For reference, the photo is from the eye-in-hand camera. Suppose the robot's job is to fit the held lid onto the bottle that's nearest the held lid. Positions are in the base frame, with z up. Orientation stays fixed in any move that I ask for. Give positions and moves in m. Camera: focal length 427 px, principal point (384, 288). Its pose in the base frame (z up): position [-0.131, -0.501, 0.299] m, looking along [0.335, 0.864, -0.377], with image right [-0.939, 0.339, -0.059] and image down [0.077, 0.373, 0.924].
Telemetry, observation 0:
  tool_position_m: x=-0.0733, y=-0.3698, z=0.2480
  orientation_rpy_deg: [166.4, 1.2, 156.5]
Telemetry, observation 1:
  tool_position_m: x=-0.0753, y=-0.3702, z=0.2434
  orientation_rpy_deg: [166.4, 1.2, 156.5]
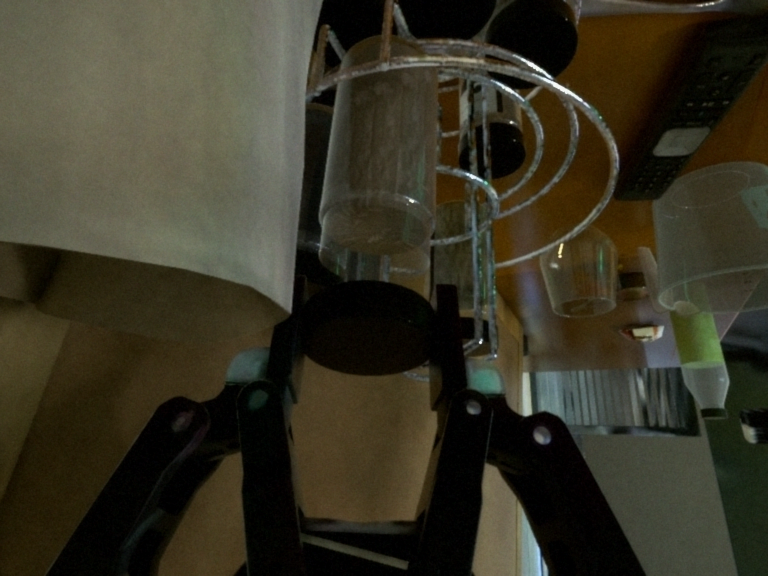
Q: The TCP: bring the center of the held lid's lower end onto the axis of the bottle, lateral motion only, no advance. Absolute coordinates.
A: x=-0.0768, y=-0.3730, z=0.2434

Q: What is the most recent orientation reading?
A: [166.4, 1.2, 156.5]

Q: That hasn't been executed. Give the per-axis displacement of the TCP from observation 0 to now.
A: x=-0.0020, y=-0.0004, z=-0.0046
